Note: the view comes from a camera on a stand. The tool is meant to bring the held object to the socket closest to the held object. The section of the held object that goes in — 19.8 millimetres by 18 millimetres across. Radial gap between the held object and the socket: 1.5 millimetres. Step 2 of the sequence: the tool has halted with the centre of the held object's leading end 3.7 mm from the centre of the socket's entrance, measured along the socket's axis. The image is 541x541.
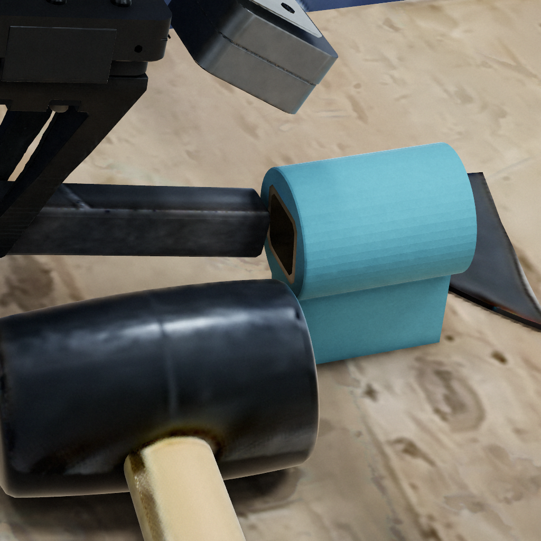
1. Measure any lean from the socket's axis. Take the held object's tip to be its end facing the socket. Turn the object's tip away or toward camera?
toward

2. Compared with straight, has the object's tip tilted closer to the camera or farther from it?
Farther from the camera.

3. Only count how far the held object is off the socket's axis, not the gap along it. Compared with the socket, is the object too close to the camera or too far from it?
Too far

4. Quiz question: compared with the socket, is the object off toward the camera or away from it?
Away from it

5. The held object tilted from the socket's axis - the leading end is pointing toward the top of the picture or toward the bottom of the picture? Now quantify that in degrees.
Down, 9 degrees

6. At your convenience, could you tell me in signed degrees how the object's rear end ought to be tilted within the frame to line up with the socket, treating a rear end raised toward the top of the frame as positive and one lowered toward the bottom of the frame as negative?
-9°

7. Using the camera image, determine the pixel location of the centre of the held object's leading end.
(257, 222)

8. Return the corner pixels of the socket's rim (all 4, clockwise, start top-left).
(271, 189), (295, 227), (291, 280), (268, 241)

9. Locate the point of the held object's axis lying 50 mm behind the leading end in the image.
(116, 220)

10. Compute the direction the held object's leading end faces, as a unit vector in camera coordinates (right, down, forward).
[0.91, 0.00, 0.40]

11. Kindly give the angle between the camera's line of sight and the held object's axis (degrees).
67 degrees

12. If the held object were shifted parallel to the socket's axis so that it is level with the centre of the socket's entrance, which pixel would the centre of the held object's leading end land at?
(268, 221)

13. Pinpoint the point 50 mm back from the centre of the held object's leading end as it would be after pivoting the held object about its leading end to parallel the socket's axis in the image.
(113, 245)

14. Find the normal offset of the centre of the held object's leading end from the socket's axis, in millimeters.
13 mm
